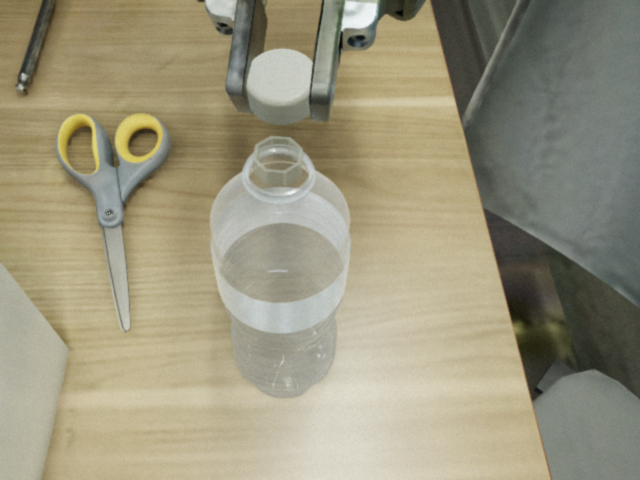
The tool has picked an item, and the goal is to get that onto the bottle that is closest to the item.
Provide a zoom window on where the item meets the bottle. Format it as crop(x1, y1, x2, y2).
crop(230, 10, 410, 190)
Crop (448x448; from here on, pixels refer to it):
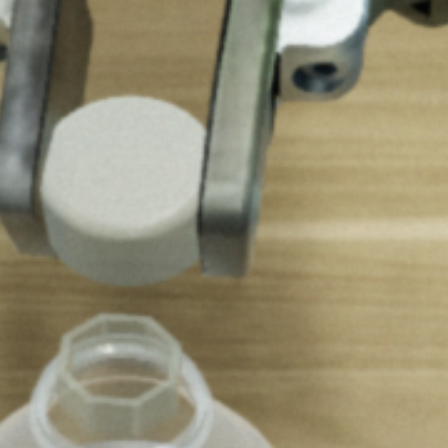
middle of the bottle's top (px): (119,358)
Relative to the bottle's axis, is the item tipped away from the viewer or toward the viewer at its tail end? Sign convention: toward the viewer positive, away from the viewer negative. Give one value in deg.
8
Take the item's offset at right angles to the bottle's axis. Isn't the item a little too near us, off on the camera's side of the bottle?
No
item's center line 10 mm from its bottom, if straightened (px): (130,159)
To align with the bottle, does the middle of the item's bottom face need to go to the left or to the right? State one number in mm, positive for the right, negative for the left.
-2
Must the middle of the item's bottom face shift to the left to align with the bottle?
yes
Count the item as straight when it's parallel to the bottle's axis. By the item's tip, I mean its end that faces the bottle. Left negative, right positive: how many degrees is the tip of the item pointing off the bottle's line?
4°
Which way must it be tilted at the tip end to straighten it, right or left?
left
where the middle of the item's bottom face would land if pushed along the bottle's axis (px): (134,330)
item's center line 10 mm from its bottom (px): (126,167)
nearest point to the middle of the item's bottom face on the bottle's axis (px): (115,243)
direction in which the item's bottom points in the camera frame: [0.02, 0.43, 0.90]
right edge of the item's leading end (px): (219,210)
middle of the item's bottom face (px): (131,214)
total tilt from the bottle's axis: 9 degrees
